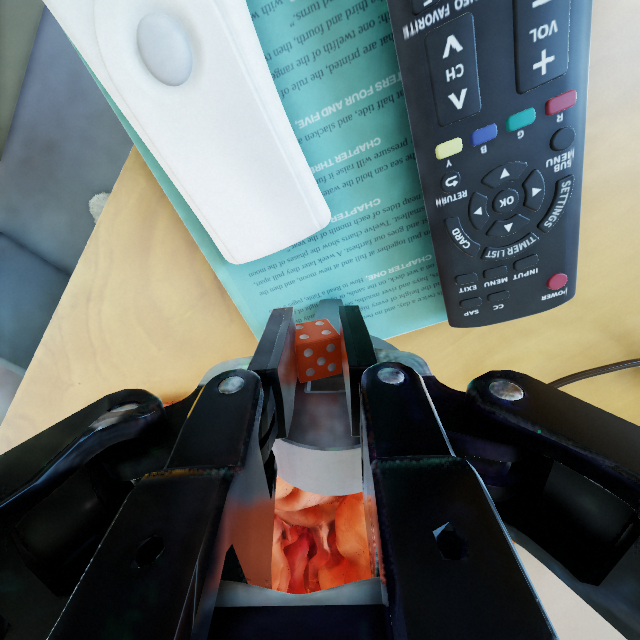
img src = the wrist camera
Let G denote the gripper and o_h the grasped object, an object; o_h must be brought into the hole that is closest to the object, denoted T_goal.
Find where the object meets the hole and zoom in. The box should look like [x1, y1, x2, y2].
[250, 320, 410, 480]
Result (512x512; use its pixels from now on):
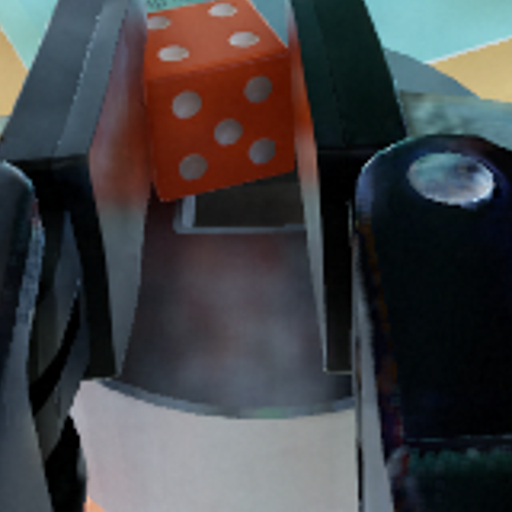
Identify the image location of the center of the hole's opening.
[261, 172]
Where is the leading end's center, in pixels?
[210, 151]
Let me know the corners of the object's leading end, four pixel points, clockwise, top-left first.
[131, 131], [253, 104], [298, 173], [160, 206]
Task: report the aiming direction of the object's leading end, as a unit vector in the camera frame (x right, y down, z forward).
[0.07, 0.90, 0.42]
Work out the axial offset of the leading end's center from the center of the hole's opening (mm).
1.0
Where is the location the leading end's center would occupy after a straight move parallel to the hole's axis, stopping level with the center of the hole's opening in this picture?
[211, 158]
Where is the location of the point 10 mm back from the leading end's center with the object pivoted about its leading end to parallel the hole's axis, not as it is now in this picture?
[204, 76]
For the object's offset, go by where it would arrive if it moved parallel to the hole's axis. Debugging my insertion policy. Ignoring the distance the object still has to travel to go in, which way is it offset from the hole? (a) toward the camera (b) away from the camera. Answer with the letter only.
b
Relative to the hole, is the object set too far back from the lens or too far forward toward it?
Too far back from the lens, 2.8 mm.
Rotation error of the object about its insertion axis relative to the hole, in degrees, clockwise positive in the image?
-19
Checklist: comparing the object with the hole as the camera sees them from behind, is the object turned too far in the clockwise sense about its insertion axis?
No
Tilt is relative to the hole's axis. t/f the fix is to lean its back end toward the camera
true
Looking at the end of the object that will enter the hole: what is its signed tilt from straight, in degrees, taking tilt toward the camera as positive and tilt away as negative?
5°
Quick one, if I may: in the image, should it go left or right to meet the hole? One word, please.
right
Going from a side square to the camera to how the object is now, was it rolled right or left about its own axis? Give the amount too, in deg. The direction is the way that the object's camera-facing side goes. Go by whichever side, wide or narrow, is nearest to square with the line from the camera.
13° right
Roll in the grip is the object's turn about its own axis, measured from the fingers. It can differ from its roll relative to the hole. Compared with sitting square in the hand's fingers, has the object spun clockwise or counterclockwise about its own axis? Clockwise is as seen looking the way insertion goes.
Counterclockwise
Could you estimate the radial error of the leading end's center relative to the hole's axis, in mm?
6.0
